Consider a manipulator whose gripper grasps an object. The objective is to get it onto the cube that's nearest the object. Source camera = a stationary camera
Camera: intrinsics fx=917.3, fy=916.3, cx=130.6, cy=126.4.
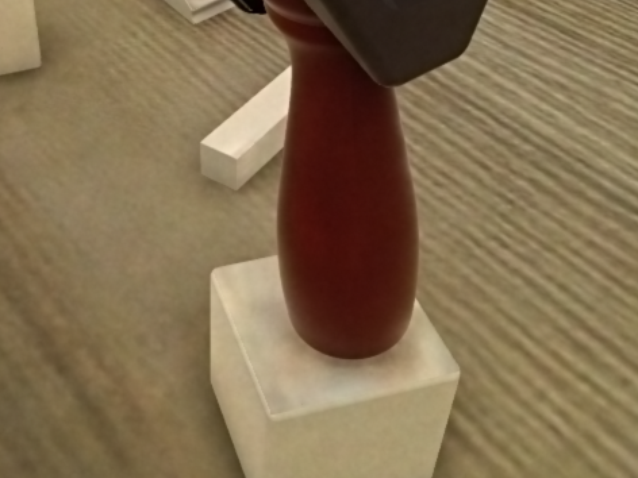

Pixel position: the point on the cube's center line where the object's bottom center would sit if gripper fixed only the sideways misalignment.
(329, 299)
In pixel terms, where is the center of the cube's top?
(328, 313)
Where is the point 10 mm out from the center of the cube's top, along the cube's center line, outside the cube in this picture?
(333, 267)
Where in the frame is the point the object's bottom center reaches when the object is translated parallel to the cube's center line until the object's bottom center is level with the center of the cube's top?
(347, 325)
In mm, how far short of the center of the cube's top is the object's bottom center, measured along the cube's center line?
3 mm
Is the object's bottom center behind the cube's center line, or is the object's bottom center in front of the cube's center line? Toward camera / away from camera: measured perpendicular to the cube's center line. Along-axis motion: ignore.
In front
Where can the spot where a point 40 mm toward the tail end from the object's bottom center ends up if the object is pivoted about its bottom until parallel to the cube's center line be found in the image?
(378, 89)
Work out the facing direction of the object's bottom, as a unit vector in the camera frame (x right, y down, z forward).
[0.18, 0.73, 0.67]
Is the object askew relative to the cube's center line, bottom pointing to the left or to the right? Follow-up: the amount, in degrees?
Right, 5.4 degrees
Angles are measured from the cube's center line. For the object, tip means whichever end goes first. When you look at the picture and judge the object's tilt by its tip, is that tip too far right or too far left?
The tip is too far right.
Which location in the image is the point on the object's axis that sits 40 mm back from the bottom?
(343, 111)
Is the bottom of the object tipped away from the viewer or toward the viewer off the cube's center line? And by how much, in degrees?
Away, 6.9 degrees
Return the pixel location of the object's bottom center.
(348, 310)
